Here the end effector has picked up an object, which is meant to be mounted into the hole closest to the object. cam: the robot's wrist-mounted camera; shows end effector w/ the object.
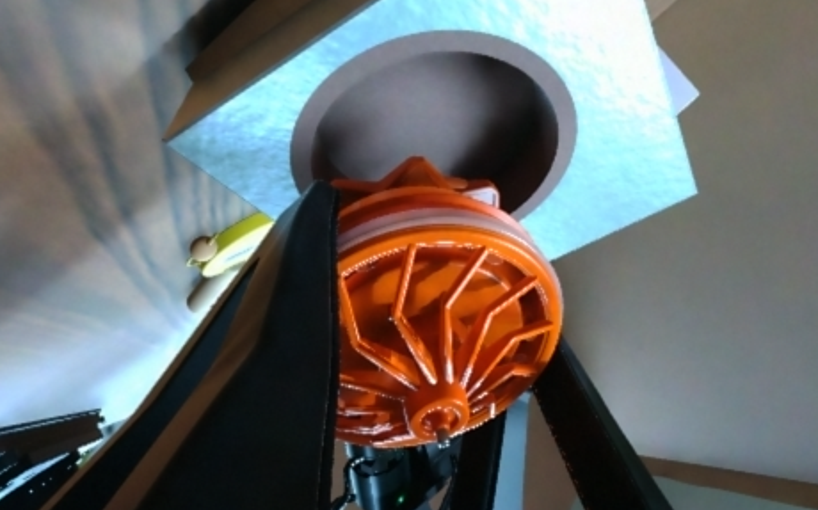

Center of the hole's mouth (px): [438, 163]
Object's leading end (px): [405, 260]
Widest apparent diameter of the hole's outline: 251 px
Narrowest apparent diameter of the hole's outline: 187 px
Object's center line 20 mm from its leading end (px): [420, 334]
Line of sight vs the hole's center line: 43 deg
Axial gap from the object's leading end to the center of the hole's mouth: 14.1 mm
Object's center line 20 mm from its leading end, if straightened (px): [415, 351]
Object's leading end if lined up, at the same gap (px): [449, 209]
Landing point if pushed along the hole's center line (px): [399, 212]

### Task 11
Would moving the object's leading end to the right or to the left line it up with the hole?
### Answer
Right

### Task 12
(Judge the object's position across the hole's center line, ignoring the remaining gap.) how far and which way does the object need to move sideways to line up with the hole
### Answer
10.8 mm right

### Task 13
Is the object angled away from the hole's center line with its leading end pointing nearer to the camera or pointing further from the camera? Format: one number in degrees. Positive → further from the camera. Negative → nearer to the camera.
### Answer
14

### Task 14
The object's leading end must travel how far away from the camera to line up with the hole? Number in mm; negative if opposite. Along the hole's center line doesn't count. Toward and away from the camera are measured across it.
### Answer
-13.8

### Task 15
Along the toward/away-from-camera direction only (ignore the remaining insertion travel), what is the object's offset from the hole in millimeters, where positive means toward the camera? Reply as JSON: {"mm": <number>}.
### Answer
{"mm": -13.8}

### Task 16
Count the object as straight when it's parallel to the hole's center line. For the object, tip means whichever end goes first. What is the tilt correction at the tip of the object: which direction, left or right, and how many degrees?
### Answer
Right, 5°

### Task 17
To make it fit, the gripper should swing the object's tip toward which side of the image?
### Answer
Right
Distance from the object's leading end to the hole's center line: 17.5 mm
